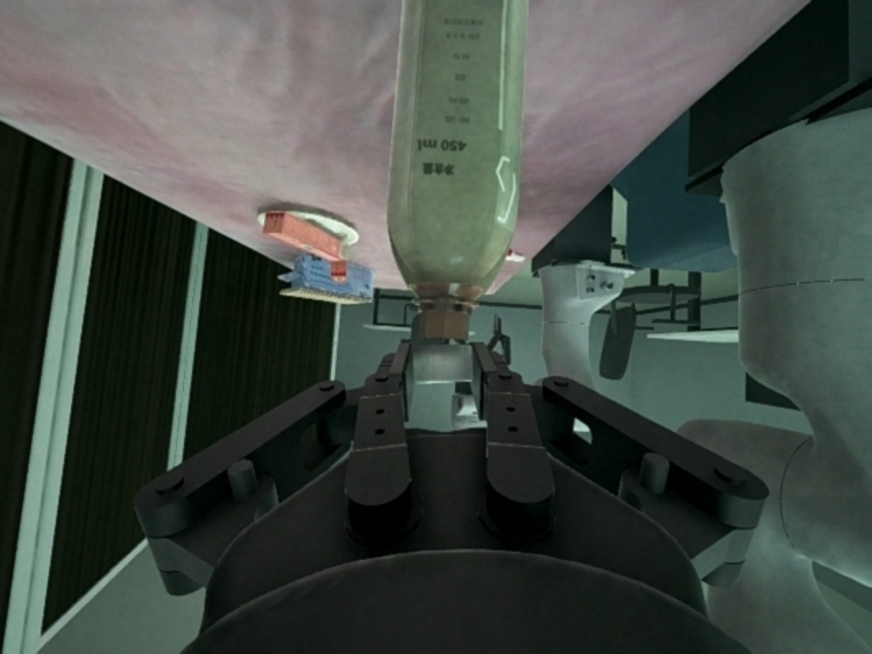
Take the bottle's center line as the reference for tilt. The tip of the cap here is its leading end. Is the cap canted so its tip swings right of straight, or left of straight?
Left

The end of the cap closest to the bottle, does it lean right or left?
It leans left.

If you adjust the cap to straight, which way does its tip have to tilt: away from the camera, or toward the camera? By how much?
Toward the camera, 7 degrees
